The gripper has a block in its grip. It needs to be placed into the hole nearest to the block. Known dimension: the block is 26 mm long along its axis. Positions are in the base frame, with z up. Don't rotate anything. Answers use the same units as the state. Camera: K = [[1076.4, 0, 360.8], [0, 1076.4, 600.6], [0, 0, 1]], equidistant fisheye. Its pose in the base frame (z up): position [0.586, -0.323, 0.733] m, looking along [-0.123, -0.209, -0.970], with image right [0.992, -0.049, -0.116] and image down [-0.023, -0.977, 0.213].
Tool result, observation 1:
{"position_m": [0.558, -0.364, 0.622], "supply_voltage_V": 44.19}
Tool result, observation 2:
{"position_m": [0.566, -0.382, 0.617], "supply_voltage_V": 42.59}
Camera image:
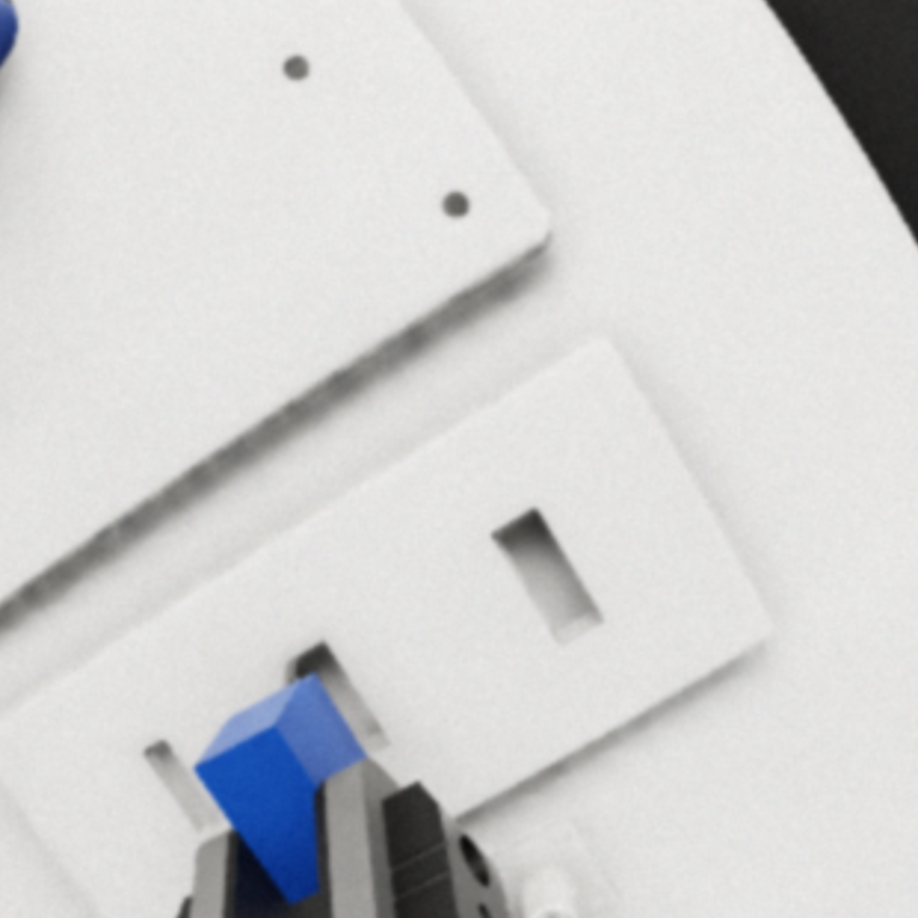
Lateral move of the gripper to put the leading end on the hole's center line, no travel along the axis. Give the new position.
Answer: [0.566, -0.381, 0.617]
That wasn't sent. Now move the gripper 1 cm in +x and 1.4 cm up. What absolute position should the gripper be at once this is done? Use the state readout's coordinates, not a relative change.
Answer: [0.576, -0.382, 0.631]
